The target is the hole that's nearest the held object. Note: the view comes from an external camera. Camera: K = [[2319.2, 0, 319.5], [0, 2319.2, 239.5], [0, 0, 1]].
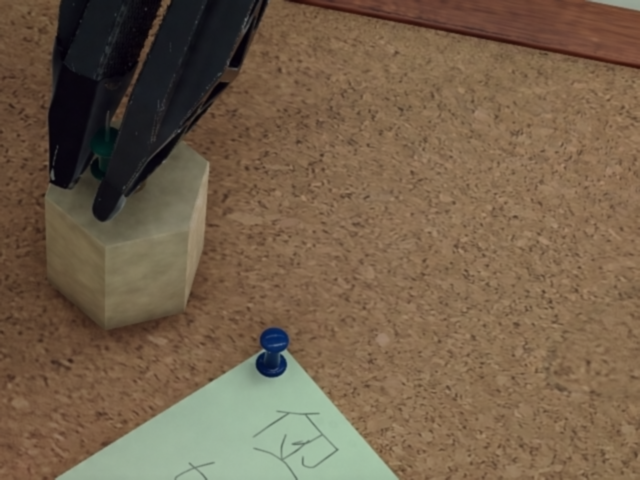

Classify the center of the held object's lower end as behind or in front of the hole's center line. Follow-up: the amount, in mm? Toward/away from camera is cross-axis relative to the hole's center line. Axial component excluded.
in front, 3.8 mm
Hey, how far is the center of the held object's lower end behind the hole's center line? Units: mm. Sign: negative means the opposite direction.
-3.8
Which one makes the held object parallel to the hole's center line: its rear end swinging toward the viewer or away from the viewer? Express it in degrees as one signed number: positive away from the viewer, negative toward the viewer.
2
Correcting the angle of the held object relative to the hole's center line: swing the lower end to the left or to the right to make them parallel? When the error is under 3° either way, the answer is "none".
none
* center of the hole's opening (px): (127, 178)
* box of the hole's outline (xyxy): [108, 162, 147, 194]
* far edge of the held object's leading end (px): (105, 158)
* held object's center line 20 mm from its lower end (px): (108, 121)
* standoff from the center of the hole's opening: 8.2 mm
